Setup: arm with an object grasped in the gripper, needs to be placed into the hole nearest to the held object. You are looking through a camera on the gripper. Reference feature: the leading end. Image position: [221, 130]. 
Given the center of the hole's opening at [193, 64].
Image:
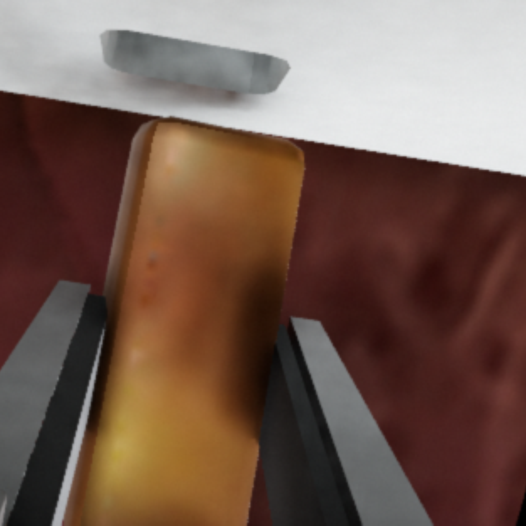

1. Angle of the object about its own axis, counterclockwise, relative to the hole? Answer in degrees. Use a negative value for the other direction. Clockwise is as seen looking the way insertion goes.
-11

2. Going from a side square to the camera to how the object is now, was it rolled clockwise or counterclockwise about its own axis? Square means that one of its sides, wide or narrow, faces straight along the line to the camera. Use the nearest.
Clockwise

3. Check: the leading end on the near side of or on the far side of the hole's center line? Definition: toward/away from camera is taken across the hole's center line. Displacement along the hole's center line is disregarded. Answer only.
Far side

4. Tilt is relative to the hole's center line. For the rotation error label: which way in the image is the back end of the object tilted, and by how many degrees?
Left, 2°

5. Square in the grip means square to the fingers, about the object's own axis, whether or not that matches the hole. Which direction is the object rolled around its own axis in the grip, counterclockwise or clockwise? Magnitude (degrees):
Clockwise, 10 degrees

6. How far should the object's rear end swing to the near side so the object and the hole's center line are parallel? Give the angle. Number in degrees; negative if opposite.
8

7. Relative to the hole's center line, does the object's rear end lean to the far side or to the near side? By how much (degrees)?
Far side, 8 degrees

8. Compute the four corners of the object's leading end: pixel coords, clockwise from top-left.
[138, 118], [156, 110], [310, 142], [274, 146]

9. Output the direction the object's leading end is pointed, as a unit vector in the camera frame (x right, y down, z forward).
[0.17, -0.98, 0.12]

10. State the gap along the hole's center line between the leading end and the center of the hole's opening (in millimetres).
6 mm

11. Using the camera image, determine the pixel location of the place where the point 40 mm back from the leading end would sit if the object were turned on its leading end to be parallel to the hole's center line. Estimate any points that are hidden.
[175, 451]

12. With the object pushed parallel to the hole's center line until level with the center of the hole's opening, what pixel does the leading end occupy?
[228, 84]
